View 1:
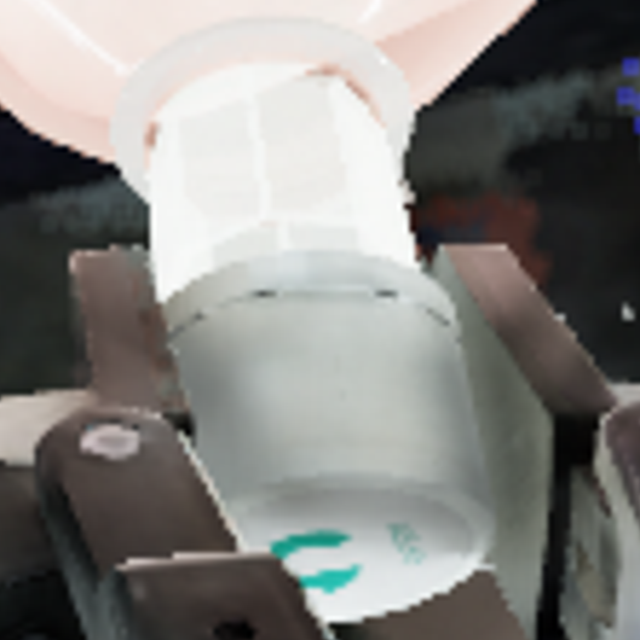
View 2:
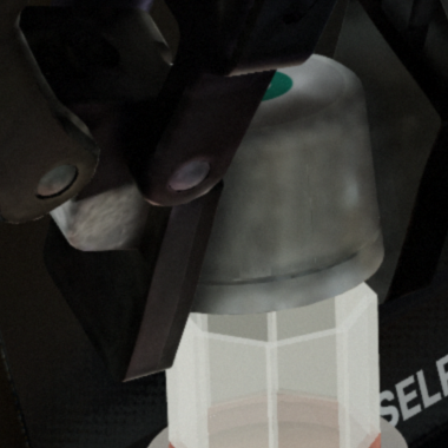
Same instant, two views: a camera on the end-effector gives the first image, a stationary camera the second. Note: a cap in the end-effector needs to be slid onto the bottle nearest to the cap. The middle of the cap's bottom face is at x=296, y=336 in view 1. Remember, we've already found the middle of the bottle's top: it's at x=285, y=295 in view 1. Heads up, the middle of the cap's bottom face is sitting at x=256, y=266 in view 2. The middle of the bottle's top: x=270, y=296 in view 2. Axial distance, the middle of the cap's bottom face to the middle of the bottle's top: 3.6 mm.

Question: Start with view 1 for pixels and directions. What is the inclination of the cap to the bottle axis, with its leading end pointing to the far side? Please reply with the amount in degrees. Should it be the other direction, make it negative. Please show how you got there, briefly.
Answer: If it were straight, the cap would be seen about 54° from end-on
It's seen about 59° from end-on
Its back end leans 59 - 54 = 5° to the far side, so its leading end points to the near side
Final answer: -5
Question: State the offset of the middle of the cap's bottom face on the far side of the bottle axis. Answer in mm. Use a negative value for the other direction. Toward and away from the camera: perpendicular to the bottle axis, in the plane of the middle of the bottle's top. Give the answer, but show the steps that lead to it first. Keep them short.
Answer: View 1: leading end at x=296, y=336, bottle at x=285, y=295
View 2: leading end at x=256, y=266, bottle at x=270, y=296
Let g be the gap along the axis, d the offset away from view 1's camera, and s the offset to the right in view 1
s ≈ 0.4 mm
In view 1 it looks 4.1 mm out along the axis: 0.8 g + 0.6 d = 4.1
In view 2 it looks -1.6 mm across the axis (right is positive): -0.66 d - 0.75 s = -1.6
Solving: g = 3.6 mm, d = 2.0 mm
Final answer: +2.0
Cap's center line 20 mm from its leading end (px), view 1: x=326, y=525
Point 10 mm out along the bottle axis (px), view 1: x=298, y=379
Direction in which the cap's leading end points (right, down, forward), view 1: [-0.03, -0.74, 0.67]
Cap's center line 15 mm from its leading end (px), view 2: x=244, y=153
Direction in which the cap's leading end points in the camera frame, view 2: [0.09, 0.91, 0.41]
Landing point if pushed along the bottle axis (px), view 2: x=257, y=292
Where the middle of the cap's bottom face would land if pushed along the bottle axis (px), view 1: x=291, y=307
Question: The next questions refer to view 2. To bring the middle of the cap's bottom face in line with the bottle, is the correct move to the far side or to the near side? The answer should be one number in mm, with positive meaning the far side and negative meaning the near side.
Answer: -1.3
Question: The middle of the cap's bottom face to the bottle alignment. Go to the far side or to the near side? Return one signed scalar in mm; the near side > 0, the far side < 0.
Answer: +1.3
